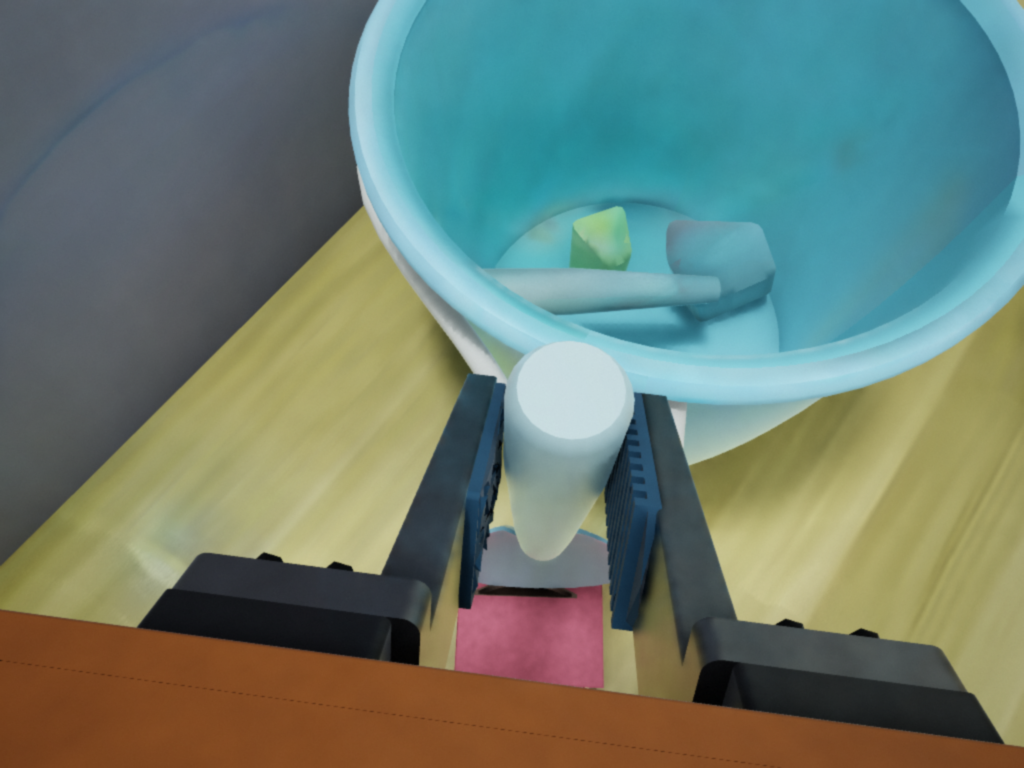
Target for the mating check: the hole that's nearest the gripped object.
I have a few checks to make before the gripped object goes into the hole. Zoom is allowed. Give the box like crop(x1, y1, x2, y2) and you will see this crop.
crop(420, 390, 630, 600)
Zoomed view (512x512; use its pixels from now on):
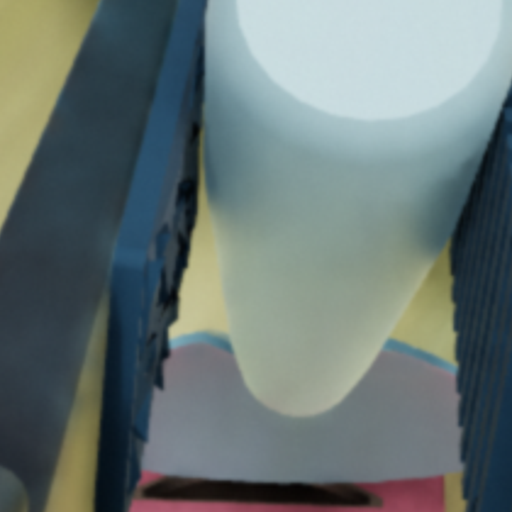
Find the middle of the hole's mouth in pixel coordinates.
[256, 483]
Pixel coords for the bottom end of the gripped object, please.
[269, 478]
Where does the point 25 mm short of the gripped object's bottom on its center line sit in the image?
[274, 447]
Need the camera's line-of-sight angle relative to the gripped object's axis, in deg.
11
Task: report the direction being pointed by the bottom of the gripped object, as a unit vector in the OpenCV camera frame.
[-0.01, 0.45, 0.90]
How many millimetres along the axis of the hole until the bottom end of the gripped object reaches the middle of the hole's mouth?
Unclear when looking along the axis: about 0 to 20 mm. A side view would help.
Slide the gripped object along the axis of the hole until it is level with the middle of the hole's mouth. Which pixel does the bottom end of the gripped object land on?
[268, 485]
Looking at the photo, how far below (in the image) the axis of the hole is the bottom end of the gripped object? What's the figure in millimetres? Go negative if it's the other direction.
0.3
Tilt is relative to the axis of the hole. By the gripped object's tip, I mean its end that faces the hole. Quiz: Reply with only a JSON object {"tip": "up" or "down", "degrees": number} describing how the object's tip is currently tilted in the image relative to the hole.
{"tip": "down", "degrees": 5}
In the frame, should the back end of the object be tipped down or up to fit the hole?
down
